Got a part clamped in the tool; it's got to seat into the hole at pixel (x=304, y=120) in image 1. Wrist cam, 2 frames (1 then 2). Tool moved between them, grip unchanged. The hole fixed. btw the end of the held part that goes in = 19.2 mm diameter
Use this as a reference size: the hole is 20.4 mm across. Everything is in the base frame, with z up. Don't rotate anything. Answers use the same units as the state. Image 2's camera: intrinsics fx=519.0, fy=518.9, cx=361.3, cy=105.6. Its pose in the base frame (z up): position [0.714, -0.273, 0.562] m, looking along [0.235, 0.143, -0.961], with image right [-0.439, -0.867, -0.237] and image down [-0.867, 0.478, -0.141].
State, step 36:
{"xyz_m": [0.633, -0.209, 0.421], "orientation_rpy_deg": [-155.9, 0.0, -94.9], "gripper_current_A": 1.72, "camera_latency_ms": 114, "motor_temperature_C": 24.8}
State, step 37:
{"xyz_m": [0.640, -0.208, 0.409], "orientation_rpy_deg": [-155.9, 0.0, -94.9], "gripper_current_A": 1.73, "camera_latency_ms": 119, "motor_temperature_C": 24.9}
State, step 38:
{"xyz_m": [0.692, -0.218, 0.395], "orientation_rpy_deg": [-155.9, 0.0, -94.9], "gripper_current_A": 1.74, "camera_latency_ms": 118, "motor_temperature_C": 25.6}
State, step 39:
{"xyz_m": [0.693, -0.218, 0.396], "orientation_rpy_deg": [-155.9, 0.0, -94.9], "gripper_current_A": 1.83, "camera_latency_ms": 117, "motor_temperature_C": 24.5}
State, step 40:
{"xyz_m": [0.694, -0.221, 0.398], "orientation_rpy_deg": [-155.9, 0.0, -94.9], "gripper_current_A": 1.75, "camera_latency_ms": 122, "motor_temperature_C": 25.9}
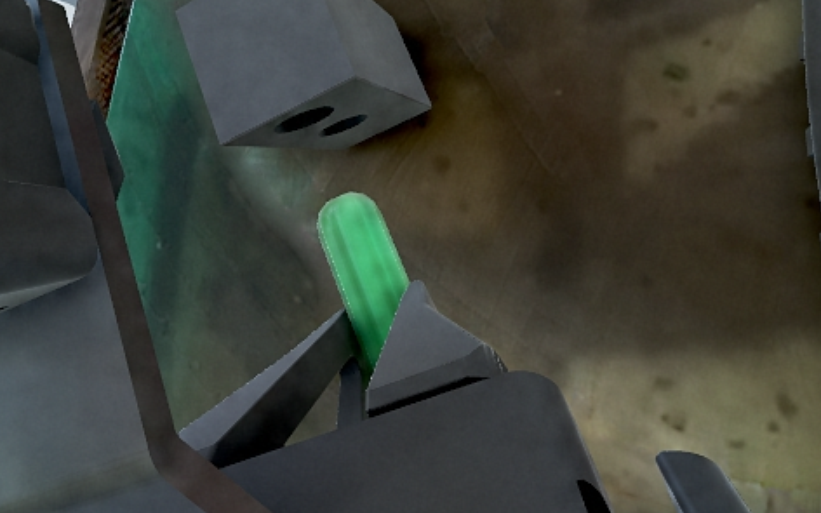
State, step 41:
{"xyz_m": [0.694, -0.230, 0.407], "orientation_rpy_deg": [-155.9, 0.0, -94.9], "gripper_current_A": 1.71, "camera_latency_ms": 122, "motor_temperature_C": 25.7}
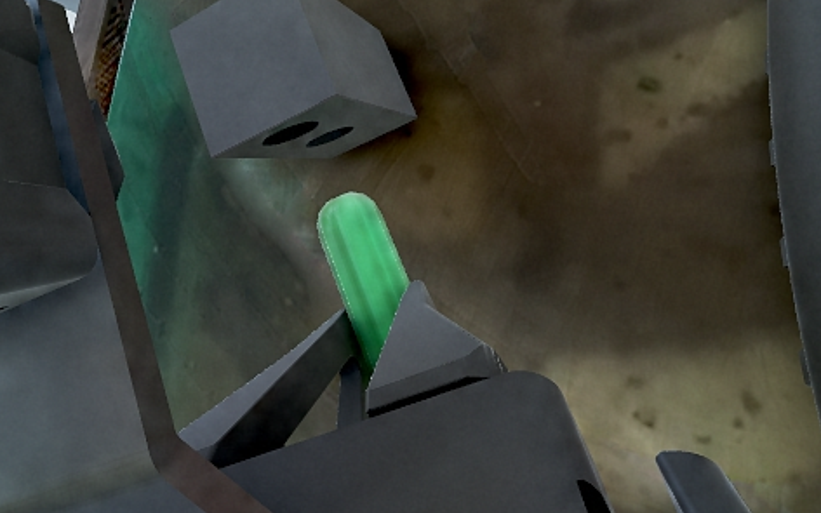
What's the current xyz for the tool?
[0.694, -0.230, 0.407]
